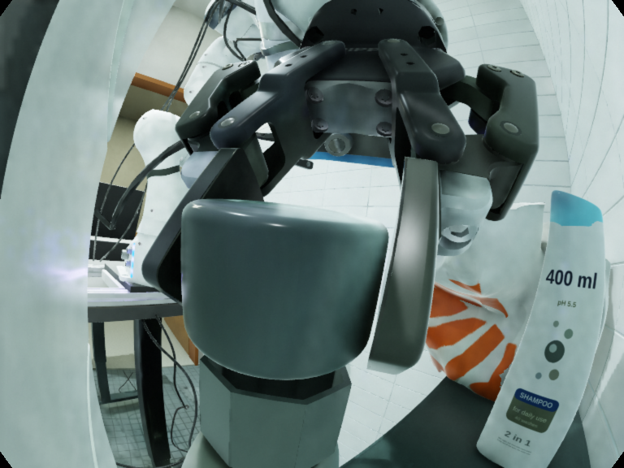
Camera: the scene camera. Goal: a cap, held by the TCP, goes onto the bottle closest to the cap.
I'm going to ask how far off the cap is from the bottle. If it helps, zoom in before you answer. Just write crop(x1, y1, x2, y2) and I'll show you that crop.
crop(90, 158, 400, 468)
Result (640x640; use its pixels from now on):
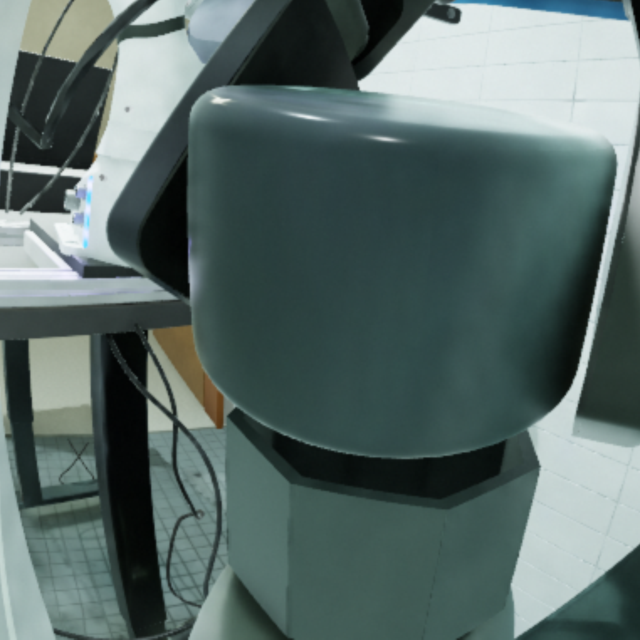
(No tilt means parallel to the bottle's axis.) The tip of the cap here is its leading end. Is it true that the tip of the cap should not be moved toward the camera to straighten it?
No
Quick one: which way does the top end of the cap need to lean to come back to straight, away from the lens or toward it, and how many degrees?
Away from the lens, 12°
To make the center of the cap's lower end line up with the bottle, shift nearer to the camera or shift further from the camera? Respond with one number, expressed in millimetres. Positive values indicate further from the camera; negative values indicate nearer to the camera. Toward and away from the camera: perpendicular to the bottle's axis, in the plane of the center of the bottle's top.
-0.3
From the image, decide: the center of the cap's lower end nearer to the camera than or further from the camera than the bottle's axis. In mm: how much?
Further, 0.3 mm
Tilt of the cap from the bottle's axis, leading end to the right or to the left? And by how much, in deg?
Right, 2 degrees
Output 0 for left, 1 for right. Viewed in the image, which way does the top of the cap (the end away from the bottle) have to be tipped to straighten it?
1
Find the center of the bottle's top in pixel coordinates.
(389, 421)
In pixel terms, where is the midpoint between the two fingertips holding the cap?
(352, 376)
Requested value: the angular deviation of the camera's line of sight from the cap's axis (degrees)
60 degrees
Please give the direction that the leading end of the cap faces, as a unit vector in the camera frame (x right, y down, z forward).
[-0.12, 0.98, 0.16]
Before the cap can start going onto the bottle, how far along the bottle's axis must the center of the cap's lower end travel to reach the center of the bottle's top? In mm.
8.0 mm
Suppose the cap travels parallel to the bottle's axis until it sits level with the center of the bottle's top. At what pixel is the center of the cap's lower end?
(379, 419)
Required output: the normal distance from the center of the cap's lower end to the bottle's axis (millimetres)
1.0 mm
